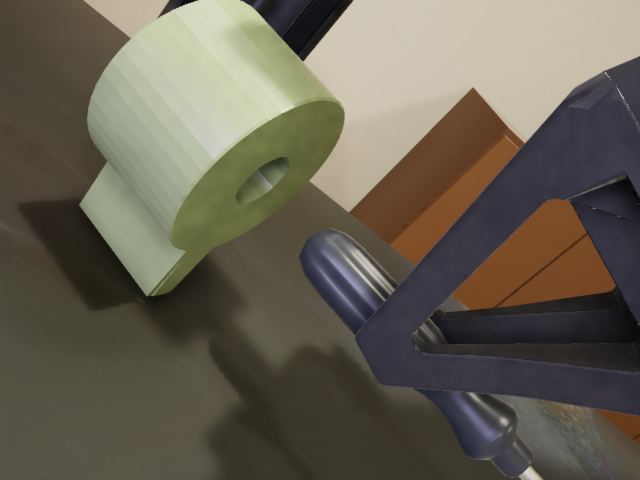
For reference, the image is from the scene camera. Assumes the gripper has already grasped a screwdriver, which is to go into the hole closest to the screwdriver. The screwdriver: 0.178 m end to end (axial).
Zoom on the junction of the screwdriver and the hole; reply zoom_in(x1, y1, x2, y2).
zoom_in(190, 110, 440, 360)
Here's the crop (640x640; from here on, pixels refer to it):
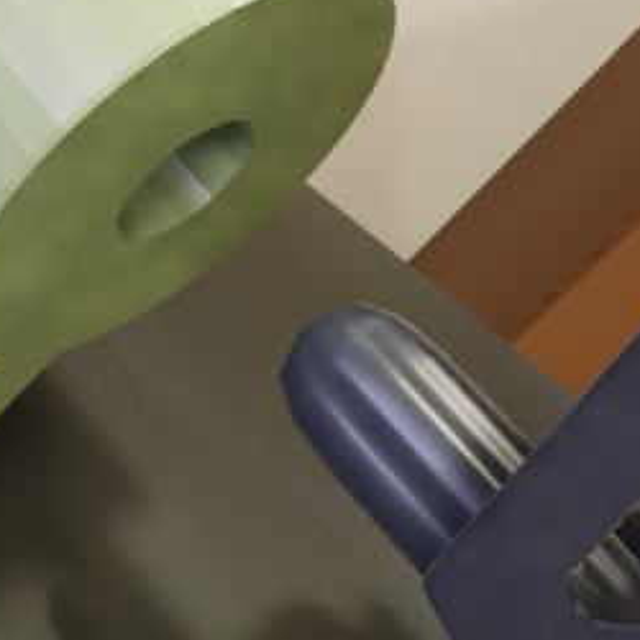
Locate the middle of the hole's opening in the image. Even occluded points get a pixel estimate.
(186, 182)
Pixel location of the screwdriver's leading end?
(308, 328)
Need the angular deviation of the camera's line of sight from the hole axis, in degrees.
70 degrees
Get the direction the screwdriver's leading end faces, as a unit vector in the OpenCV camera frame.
[-0.67, -0.73, 0.13]
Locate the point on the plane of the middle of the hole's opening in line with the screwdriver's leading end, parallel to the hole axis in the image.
(196, 195)
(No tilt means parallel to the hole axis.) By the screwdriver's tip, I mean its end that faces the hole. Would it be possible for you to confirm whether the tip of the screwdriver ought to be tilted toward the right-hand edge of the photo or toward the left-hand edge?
It ought to be tilted toward the right-hand edge.
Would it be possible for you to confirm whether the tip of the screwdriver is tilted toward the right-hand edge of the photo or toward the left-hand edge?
It is tilted toward the left-hand edge.
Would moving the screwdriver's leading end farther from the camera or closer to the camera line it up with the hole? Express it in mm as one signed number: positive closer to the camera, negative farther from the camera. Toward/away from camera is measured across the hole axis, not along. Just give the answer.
5.3
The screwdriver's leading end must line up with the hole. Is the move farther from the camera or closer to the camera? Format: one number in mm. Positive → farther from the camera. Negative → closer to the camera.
-5.3
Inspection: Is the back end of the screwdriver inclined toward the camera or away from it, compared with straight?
The back end is inclined 4° away from the camera.
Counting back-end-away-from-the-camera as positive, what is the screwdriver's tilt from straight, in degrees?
4 degrees
